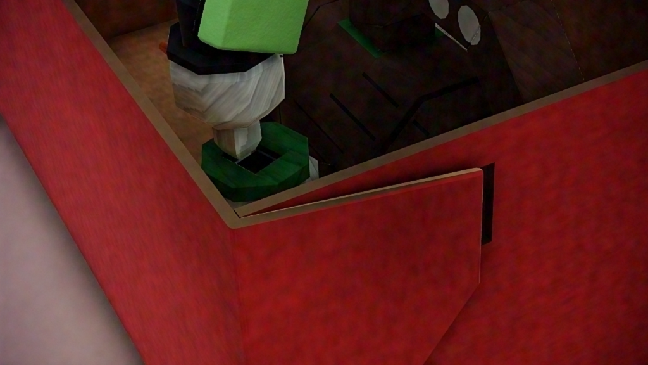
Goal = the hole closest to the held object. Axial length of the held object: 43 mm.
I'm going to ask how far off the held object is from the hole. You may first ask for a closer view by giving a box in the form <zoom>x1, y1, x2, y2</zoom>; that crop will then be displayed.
<zoom>130, 40, 340, 250</zoom>
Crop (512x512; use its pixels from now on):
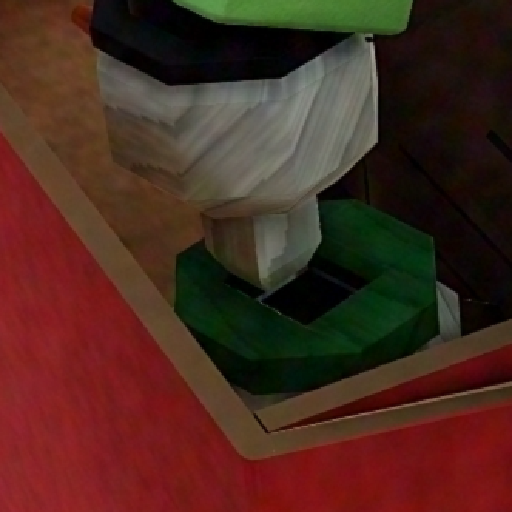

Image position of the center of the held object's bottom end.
(267, 268)

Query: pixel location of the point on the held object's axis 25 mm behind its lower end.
(236, 47)

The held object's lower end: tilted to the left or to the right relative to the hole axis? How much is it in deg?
right, 1°

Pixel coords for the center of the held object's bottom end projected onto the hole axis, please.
(302, 253)

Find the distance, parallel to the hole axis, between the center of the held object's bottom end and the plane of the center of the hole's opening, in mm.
3 mm

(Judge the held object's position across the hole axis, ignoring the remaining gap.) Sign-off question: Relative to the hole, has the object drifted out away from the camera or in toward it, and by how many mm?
In toward the camera, 2 mm

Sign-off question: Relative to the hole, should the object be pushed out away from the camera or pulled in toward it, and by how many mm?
Out away from the camera, 2 mm

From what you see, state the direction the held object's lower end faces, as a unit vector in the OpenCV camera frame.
[0.07, 0.78, 0.62]

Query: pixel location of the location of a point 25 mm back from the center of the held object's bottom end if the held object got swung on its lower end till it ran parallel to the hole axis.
(241, 45)

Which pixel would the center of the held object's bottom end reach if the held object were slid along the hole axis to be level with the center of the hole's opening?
(270, 291)

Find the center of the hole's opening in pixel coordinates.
(304, 275)
